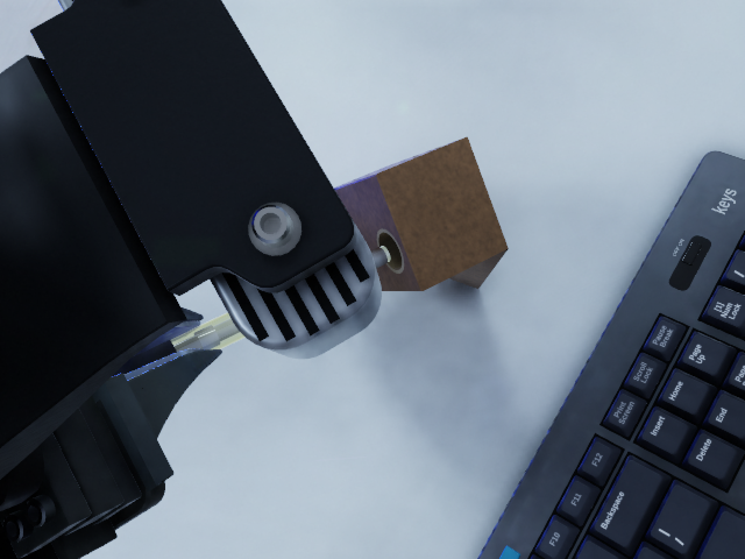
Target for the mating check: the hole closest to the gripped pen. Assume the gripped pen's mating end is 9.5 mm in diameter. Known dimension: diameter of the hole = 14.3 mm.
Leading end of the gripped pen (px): [385, 253]
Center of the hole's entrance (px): [390, 251]
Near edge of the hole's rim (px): [398, 247]
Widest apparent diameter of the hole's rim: 41 px
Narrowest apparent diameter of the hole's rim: 17 px
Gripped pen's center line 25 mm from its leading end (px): [324, 283]
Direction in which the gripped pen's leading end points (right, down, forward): [0.83, -0.40, 0.39]
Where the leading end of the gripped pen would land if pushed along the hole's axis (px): [390, 251]
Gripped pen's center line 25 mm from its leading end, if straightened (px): [323, 282]
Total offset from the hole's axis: 0.2 mm
